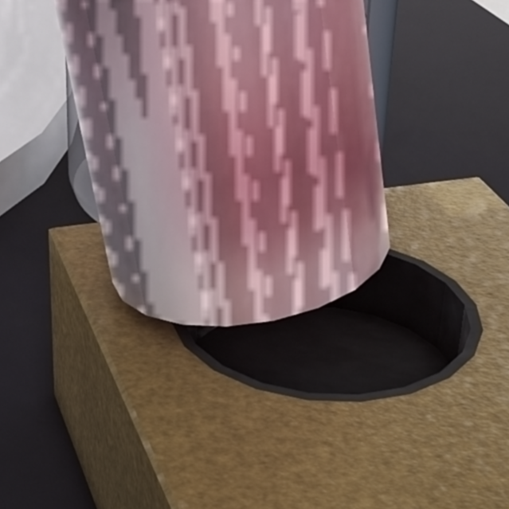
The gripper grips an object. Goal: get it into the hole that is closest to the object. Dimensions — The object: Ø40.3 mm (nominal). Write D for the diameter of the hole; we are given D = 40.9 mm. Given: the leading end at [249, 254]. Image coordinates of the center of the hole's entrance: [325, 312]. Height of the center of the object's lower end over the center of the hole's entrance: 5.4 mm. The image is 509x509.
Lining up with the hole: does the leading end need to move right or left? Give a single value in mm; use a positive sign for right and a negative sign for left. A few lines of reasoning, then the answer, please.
Leading end at [249, 254], hole at [325, 312]
Gap along the axis ≈ 5.4 mm
Pushed straight in, it lands at [248, 286]
Its miss has a component of 78.6 px left
Scale that way ≈ 6.87 px/mm
Offset = 78.6 / 6.87 = 11.4 mm
Answer: 11.4
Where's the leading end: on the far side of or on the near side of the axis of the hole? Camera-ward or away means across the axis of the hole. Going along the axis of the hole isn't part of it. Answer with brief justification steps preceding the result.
Leading end at [249, 254], hole at [325, 312]
Gap along the axis ≈ 5.4 mm
Pushed straight in, it lands at [248, 286]
Its miss has a component of 20.5 px to the far side
Scale that way ≈ 3.54 px/mm
Offset = 20.5 / 3.54 = 5.8 mm
Answer: far side
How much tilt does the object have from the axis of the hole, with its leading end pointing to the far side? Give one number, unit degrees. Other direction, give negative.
-2
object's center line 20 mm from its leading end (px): [229, 127]
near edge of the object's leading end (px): [240, 325]
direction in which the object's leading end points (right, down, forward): [0.16, 0.86, 0.48]
